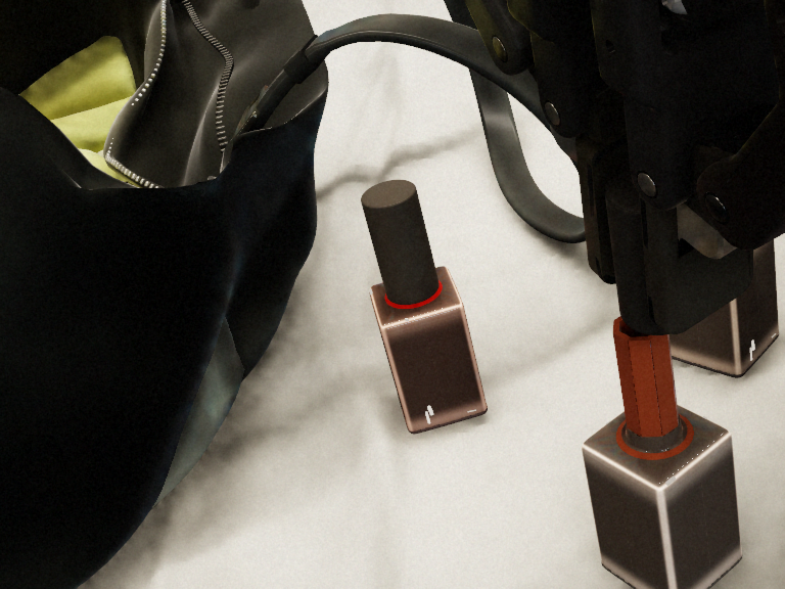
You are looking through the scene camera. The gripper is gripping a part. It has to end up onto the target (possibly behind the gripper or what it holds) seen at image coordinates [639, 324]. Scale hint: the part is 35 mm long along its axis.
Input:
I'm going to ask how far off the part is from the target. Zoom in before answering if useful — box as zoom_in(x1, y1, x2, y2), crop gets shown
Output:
zoom_in(580, 220, 750, 390)
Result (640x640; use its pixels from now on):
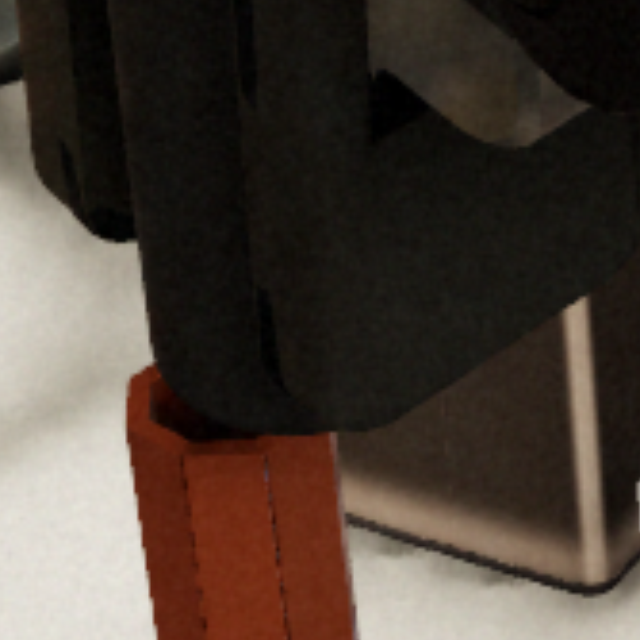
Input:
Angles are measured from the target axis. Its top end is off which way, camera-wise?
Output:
Toward the camera.
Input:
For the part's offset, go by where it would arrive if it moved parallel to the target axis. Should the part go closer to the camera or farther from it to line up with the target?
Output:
Farther
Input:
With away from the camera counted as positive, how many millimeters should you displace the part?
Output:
6 mm
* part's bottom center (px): (298, 331)
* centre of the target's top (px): (226, 396)
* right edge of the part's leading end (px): (448, 315)
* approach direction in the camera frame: [0.22, 0.82, 0.52]
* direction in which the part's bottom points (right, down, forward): [0.23, 0.70, 0.68]
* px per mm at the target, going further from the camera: 9.6
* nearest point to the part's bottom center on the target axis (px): (211, 281)
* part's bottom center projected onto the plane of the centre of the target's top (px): (312, 448)
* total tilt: 12 deg
